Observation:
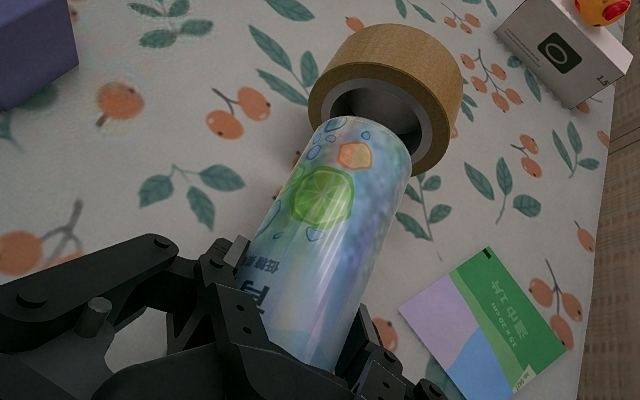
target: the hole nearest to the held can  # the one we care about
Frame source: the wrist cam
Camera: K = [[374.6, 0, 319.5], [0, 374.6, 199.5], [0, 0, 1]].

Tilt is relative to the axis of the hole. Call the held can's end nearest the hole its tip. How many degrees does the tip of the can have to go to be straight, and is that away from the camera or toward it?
6°, away from the camera
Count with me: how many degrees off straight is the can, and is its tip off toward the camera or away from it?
6 degrees, toward the camera.
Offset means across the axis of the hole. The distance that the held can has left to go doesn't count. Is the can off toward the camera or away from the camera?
toward the camera
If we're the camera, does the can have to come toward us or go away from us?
away from us
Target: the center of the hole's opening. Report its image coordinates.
(374, 128)
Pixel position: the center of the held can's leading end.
(364, 149)
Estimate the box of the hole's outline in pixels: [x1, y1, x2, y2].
[329, 87, 421, 163]
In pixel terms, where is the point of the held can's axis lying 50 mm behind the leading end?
(327, 225)
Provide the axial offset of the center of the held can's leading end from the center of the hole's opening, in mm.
26.3 mm
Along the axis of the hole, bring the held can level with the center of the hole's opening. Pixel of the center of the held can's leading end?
(379, 118)
